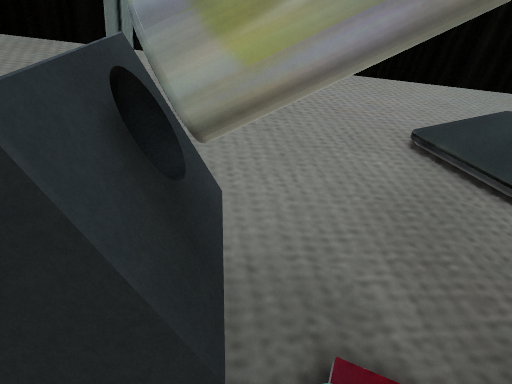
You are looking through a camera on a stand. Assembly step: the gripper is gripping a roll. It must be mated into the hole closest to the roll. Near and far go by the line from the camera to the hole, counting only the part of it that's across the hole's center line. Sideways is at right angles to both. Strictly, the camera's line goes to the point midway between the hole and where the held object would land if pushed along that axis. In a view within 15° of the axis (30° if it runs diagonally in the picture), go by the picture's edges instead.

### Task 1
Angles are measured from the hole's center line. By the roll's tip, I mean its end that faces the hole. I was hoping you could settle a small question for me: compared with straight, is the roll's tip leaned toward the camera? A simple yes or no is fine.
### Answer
Yes
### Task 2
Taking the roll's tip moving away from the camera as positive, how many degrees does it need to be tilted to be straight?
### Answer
5.9°
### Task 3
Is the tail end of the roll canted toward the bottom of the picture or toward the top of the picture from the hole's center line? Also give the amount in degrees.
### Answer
2.5° down
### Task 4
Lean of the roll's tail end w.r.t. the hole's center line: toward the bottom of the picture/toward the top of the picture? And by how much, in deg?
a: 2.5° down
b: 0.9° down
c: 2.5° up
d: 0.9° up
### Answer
a
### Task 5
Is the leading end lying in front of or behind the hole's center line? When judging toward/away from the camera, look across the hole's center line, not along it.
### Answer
In front
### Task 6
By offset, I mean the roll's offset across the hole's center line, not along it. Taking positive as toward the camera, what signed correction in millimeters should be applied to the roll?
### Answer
-17.9 mm
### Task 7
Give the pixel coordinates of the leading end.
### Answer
[166, 76]
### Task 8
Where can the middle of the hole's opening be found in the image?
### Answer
[152, 124]
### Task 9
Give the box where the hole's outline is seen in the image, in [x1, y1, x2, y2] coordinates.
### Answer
[109, 65, 185, 181]
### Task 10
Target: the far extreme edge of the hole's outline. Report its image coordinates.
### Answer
[165, 115]
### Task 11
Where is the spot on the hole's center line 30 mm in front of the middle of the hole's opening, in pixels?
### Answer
[237, 80]
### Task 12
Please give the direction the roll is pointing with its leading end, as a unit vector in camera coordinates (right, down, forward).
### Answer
[-0.91, 0.42, 0.03]
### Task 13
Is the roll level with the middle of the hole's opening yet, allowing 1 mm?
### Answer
No
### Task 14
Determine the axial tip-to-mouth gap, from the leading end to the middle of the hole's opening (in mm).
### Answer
15.3
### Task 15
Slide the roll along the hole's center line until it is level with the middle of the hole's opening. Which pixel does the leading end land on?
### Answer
[114, 104]
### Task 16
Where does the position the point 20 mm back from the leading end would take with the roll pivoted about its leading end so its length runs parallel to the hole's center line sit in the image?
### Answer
[237, 38]
